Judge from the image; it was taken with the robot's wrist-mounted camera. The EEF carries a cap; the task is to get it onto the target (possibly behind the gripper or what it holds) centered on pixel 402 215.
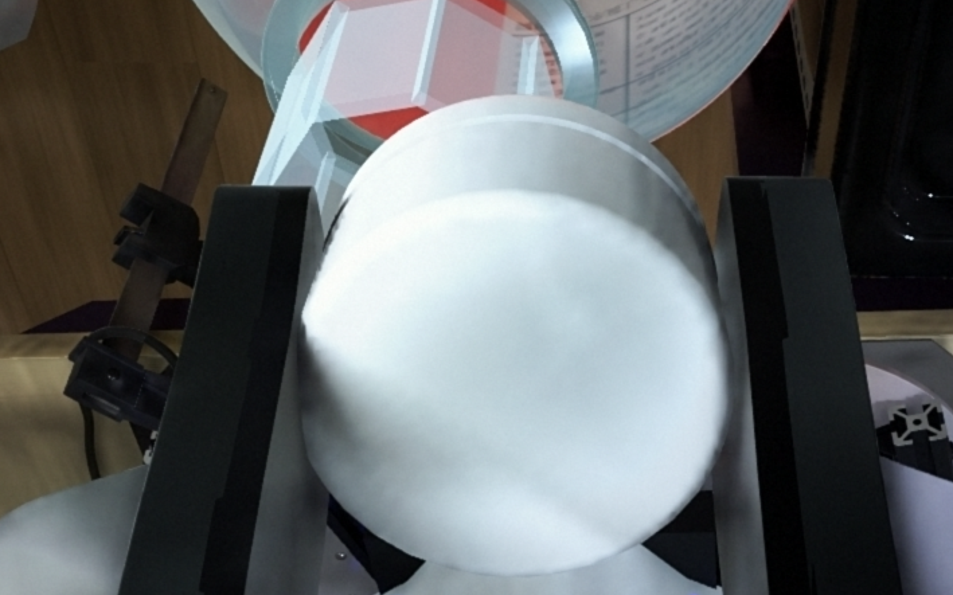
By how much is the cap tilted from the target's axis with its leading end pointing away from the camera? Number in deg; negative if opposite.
18
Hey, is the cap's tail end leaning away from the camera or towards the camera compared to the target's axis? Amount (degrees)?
towards, 18°
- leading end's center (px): (518, 277)
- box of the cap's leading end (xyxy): [328, 92, 712, 441]
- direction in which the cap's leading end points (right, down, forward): [0.05, -0.41, 0.91]
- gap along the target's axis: 6.6 mm
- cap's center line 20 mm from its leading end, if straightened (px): (500, 468)
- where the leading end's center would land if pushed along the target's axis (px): (523, 225)
